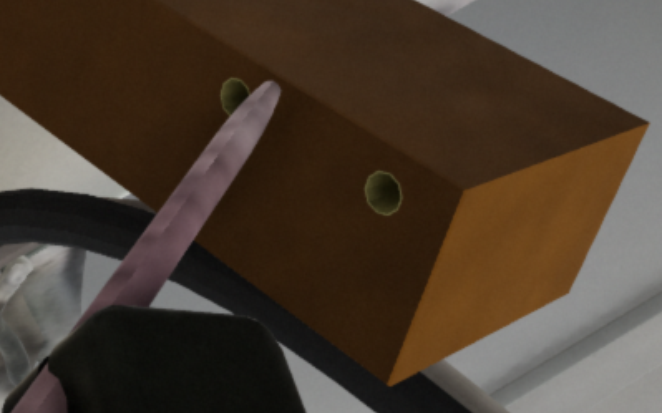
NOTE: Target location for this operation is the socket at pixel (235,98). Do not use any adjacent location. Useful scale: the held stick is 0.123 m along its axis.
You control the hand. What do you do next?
Tilt the held stick's back end 19° toward the top of the picture and 21° to the far side, pivoting on its leading end. Move the held stick 11.1 mm to the far side. Then push it straight in.
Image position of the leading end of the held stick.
[270, 90]
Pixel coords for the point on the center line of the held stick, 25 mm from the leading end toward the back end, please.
[205, 184]
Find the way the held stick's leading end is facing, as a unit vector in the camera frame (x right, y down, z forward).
[0.32, -0.52, 0.79]
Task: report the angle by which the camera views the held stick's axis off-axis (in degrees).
28
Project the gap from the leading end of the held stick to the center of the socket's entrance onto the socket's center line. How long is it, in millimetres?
5.2 mm
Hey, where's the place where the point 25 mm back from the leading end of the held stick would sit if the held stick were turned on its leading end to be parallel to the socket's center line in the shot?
[117, 124]
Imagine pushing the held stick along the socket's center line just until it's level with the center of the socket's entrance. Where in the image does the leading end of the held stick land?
[298, 84]
